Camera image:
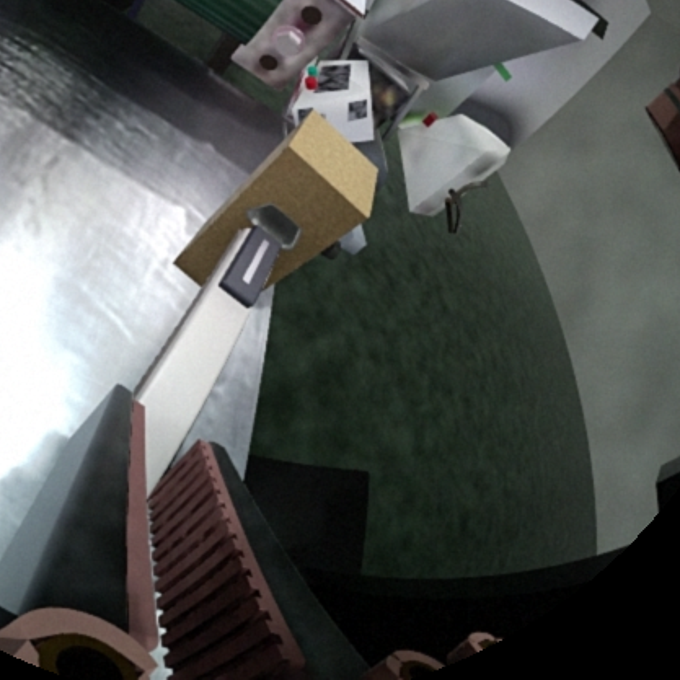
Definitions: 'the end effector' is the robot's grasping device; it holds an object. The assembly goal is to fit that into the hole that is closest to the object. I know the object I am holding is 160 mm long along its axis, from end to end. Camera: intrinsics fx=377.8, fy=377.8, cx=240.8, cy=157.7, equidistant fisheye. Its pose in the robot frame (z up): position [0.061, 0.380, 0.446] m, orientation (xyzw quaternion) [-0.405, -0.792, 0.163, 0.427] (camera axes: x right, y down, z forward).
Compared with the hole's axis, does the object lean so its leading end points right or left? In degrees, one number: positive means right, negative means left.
-1
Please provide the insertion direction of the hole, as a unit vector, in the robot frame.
[-0.99, 0.10, 0.00]
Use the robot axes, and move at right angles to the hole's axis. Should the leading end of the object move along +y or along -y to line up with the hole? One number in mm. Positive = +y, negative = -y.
0
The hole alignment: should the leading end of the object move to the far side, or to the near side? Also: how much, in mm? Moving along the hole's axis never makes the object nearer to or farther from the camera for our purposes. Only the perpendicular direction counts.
5 mm to the near side
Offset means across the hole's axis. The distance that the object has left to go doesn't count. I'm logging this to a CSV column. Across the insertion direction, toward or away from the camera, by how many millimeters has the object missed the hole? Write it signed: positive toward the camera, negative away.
-5
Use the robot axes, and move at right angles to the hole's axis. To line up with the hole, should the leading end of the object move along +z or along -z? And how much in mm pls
5 mm +z
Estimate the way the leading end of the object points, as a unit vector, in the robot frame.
[-1.00, 0.08, 0.01]
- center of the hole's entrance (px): (275, 225)
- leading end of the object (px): (262, 239)
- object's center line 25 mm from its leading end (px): (233, 291)
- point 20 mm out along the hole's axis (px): (254, 263)
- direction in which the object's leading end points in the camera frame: [0.37, -0.46, 0.80]
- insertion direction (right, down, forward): [0.38, -0.44, 0.81]
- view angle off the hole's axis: 41°
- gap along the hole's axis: 4 mm
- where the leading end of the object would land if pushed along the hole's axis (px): (266, 232)
